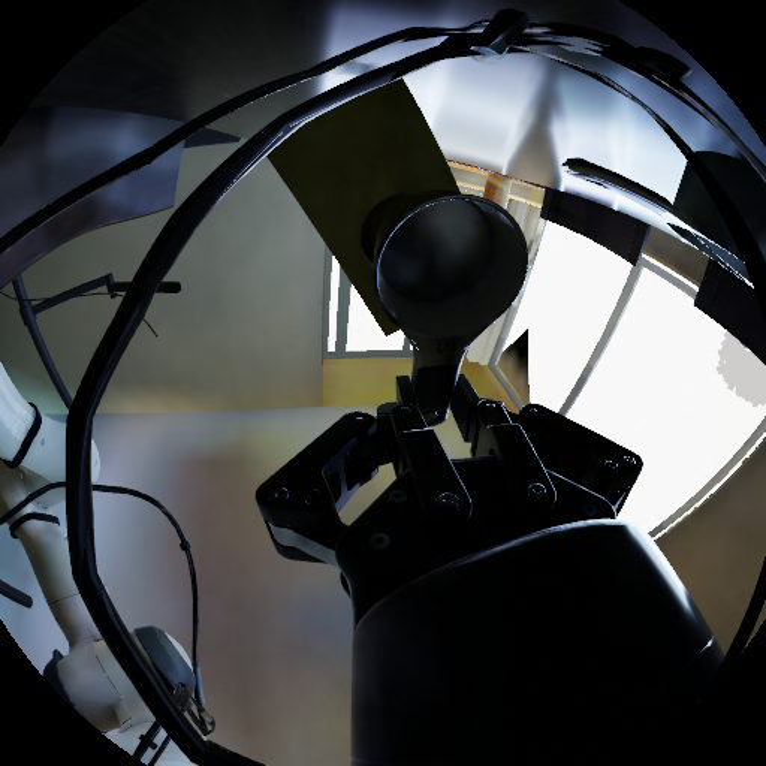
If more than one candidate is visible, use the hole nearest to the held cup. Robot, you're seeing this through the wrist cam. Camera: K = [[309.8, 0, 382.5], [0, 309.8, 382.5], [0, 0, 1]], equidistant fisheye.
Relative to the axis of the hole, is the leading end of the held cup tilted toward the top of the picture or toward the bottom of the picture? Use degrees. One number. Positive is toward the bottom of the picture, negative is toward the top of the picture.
-5
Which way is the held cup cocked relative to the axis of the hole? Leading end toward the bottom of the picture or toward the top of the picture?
up
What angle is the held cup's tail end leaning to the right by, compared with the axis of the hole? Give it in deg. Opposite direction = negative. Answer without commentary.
0
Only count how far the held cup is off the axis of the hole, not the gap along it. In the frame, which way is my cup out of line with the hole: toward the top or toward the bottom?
top
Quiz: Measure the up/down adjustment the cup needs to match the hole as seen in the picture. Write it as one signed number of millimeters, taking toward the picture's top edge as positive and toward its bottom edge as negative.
-12.1 mm
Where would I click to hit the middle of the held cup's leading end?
[436, 248]
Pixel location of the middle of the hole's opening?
[408, 238]
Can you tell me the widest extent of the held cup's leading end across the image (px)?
121 px
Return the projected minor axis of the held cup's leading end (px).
108 px
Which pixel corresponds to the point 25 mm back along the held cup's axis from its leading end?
[454, 272]
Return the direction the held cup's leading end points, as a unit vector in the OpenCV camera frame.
[-0.13, -0.72, 0.69]
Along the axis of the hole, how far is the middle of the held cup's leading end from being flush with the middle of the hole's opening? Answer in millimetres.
Hard to tell at this size: roughly 58 to 81 mm. A closer look would help.
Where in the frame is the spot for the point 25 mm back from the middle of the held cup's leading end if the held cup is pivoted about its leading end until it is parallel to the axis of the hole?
[454, 266]
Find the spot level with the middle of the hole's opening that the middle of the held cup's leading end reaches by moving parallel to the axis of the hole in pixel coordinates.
[408, 221]
